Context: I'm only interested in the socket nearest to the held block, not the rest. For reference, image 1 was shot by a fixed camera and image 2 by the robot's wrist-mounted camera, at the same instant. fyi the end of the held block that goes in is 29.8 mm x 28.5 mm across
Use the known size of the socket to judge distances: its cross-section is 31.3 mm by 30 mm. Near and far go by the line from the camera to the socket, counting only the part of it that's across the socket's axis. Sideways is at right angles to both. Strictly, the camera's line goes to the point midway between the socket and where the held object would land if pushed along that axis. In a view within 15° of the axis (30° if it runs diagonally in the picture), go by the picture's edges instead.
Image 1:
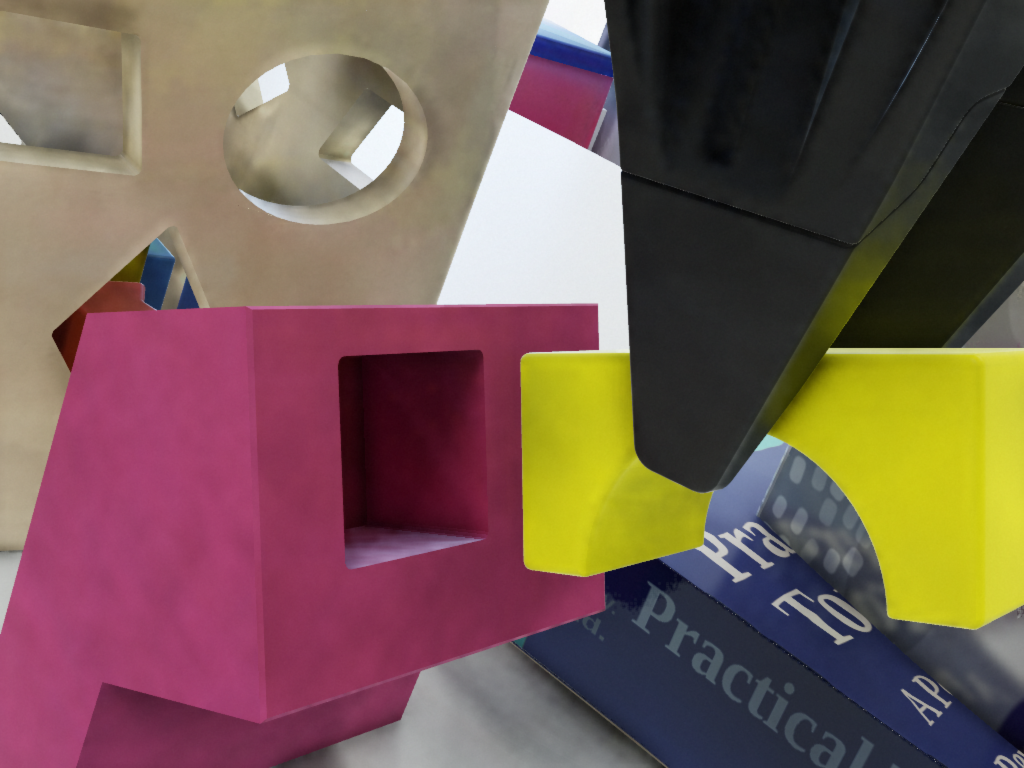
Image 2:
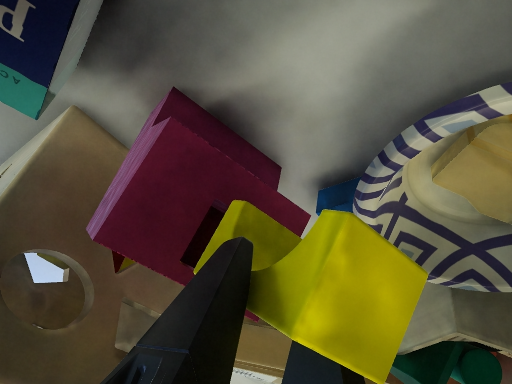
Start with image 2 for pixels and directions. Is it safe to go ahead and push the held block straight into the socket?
Not yet. Shift the held block 5 mm further from the camera. Then push it straight in.

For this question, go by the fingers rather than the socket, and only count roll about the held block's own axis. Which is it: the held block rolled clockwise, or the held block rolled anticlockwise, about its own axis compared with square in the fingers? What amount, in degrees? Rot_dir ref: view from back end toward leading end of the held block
Clockwise, 0.5°

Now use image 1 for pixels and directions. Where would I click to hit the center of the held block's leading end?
(585, 452)

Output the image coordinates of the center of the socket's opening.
(418, 453)

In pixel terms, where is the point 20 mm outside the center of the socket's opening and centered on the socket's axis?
(523, 459)

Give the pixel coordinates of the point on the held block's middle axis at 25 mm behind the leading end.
(745, 463)

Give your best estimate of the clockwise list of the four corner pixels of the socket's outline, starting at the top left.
(337, 356), (483, 349), (488, 538), (344, 570)

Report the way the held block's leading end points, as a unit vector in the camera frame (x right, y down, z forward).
[-0.77, -0.02, 0.63]

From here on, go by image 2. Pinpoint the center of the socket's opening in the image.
(227, 247)

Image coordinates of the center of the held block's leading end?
(245, 254)

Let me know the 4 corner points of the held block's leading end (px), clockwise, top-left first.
(232, 198), (292, 239), (257, 308), (190, 272)

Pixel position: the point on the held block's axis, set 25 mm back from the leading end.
(283, 269)

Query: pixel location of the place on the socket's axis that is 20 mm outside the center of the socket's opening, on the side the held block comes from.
(248, 255)

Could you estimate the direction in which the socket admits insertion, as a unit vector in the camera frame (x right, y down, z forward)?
[-0.46, -0.03, 0.89]

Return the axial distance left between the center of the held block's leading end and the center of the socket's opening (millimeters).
27 mm

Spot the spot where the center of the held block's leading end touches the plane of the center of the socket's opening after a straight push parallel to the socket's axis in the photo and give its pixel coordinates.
(216, 243)

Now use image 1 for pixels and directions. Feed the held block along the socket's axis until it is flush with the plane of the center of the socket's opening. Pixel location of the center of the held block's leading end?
(441, 445)

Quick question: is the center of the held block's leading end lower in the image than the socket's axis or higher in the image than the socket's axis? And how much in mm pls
Higher, 1 mm

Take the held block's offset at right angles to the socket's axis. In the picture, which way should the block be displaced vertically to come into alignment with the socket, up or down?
Down
